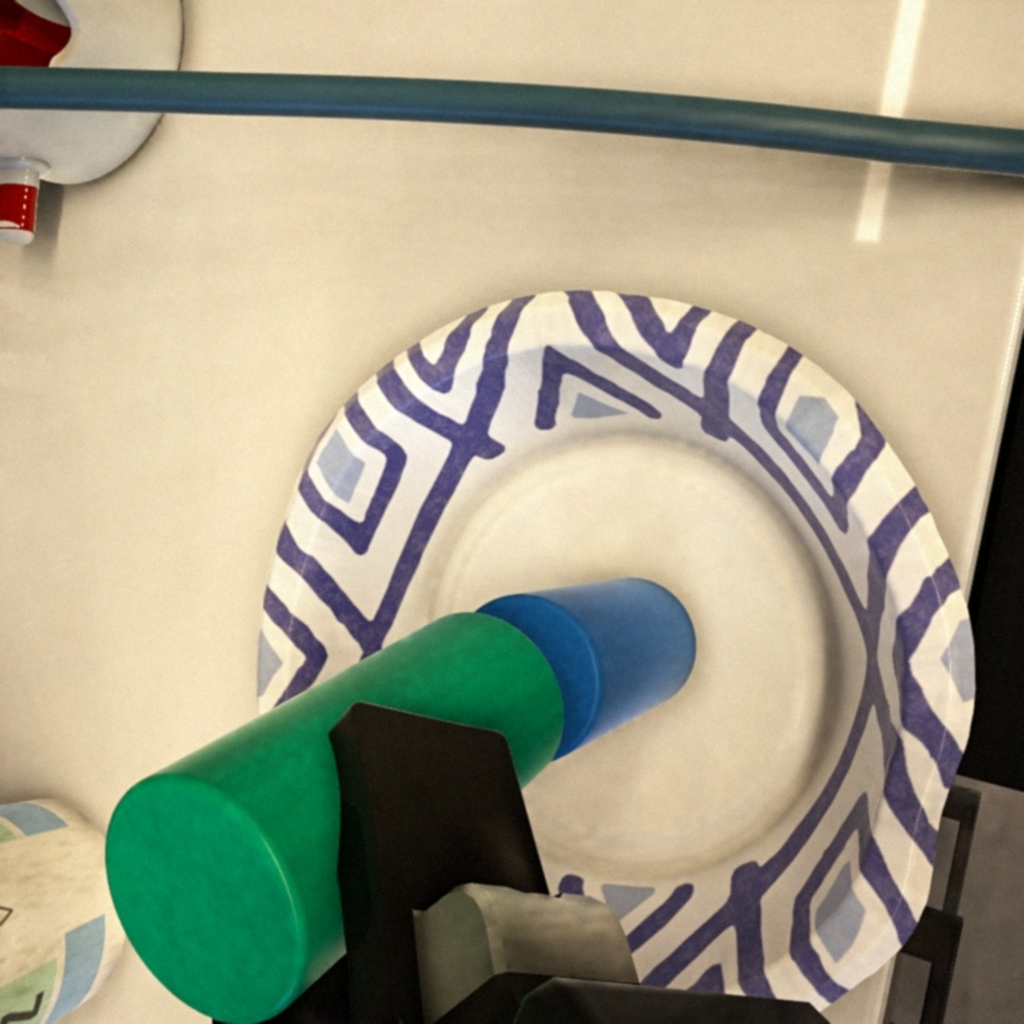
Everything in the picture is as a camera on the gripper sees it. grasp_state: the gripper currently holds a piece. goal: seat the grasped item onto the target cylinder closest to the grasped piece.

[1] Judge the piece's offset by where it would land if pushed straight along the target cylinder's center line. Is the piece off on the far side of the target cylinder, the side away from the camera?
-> No
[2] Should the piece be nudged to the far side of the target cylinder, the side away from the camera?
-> Yes
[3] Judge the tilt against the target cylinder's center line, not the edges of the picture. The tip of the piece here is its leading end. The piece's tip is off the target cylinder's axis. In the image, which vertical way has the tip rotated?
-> Up
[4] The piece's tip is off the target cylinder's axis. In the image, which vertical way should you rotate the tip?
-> Down
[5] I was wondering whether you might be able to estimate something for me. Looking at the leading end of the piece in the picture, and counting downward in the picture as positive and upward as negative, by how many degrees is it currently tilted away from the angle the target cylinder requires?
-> -10.6°
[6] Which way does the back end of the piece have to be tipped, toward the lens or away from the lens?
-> Toward the lens
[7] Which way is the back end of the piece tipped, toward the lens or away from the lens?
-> Away from the lens
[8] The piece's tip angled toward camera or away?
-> toward
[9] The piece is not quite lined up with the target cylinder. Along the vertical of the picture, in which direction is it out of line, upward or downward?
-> Downward
